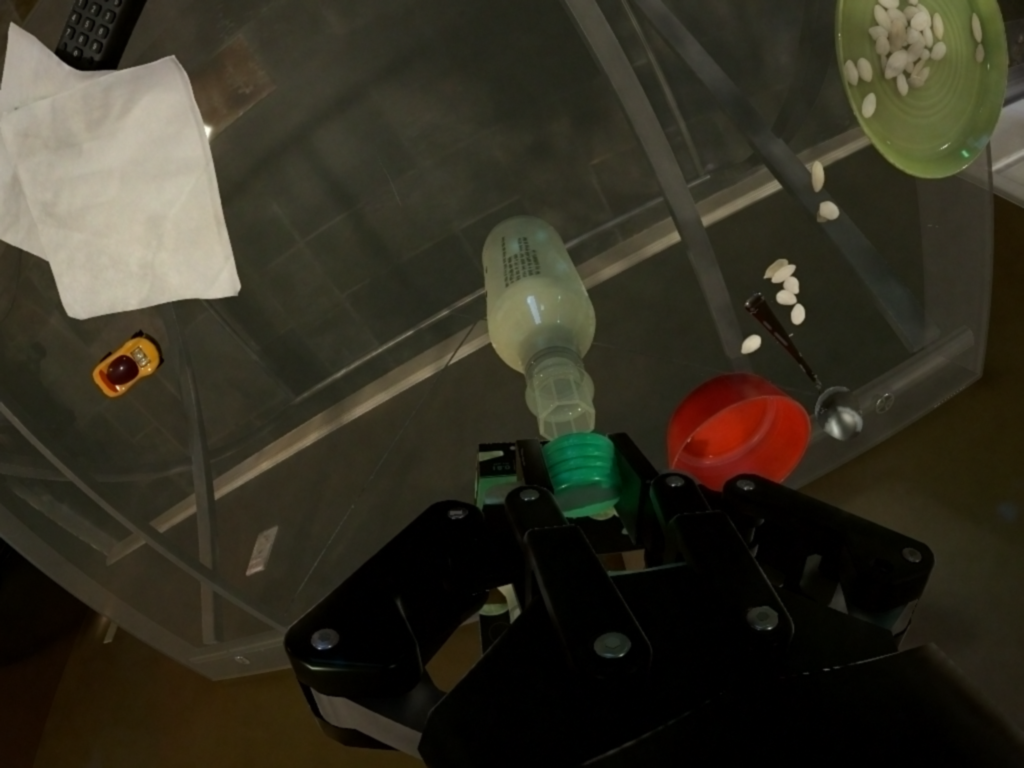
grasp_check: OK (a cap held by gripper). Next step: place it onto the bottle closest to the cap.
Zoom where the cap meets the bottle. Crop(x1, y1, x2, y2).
crop(500, 350, 670, 520)
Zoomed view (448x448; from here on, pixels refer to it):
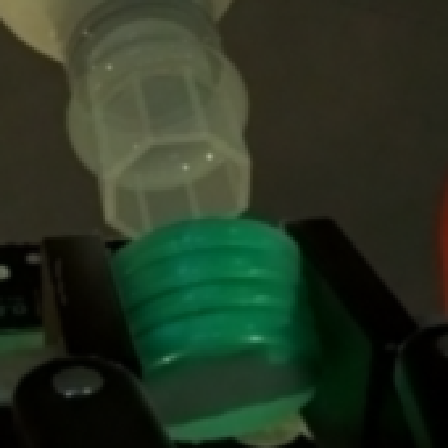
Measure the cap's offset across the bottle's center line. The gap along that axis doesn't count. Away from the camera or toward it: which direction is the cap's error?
Away from the camera.
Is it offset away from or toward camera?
Away
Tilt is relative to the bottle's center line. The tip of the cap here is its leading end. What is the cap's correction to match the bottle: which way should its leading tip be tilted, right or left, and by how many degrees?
Left, 3 degrees
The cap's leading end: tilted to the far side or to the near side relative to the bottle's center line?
near side
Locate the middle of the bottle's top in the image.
(177, 192)
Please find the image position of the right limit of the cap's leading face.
(301, 251)
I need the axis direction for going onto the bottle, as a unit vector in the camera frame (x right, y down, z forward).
[-0.07, -0.58, 0.81]
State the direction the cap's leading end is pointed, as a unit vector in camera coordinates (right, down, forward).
[-0.08, -0.77, 0.64]
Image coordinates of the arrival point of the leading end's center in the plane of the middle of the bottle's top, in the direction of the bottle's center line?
(182, 206)
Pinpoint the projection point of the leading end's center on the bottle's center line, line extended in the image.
(193, 258)
